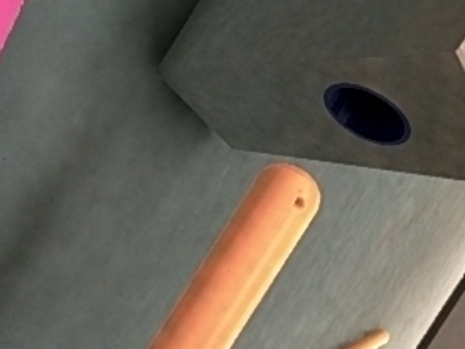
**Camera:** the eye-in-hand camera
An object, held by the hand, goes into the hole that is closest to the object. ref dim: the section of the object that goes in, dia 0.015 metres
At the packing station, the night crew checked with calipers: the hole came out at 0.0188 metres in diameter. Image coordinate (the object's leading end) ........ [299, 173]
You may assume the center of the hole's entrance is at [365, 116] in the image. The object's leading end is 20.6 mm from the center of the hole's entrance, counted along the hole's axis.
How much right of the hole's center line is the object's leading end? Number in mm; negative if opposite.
-5.5

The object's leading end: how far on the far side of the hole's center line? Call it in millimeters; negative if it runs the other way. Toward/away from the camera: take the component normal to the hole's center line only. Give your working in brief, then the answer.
Leading end at [299, 173], hole at [365, 116]
Gap along the axis ≈ 20.6 mm
Pushed straight in, it lands at [351, 91]
Its miss has a component of 13.7 px towards the camera
Scale that way ≈ 2.32 px/mm
Offset = 13.7 / 2.32 = 5.9 mm
So: -5.9
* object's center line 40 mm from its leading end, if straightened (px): [200, 328]
